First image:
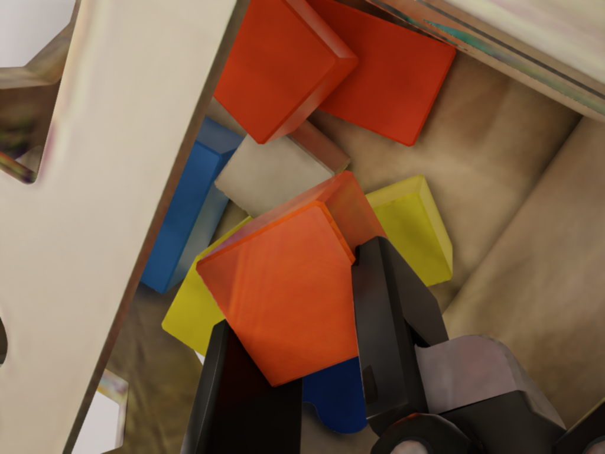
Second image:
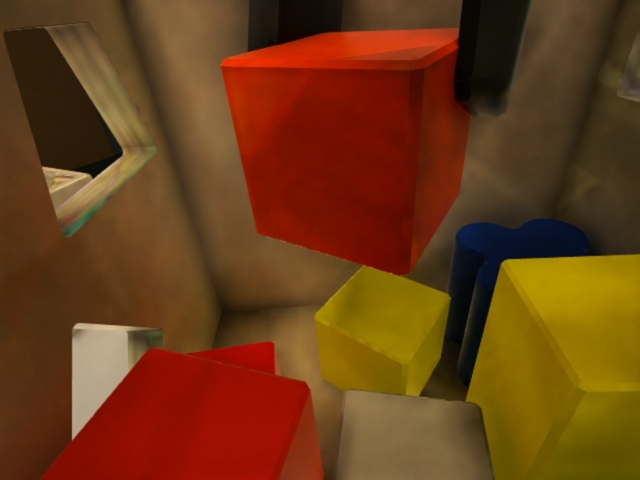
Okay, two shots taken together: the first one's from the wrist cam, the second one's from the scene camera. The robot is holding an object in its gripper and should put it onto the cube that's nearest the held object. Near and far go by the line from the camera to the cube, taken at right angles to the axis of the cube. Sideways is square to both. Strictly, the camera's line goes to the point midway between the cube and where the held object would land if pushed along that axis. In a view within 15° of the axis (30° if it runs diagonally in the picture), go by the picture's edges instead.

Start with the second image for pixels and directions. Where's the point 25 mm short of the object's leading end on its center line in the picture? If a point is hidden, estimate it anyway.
(357, 67)

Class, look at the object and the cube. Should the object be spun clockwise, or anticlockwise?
clockwise

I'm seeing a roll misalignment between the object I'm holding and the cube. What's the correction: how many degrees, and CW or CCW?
6° CW

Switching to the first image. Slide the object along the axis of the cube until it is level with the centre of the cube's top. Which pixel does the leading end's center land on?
(355, 205)

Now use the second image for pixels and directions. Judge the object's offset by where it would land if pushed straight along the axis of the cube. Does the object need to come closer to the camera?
No.

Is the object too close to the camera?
Yes.

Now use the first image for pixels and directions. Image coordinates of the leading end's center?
(326, 250)

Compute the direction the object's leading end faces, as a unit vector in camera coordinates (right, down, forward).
[0.26, -0.29, 0.92]

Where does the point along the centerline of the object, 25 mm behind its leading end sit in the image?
(296, 294)

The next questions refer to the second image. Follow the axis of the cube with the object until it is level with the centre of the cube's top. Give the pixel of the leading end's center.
(363, 352)

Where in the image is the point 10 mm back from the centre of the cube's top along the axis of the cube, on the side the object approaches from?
(383, 277)

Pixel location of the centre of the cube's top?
(382, 304)

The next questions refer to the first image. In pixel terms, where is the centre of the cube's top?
(390, 251)

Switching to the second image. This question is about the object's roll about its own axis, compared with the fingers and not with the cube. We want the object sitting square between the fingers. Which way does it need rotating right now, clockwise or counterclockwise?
It needs rotating counterclockwise, by 4°.

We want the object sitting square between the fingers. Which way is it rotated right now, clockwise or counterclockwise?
Right now it's rotated clockwise, by 4°.

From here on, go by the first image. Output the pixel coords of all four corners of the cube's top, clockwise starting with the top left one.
(328, 224), (418, 190), (454, 279), (364, 306)

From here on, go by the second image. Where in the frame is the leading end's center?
(361, 214)
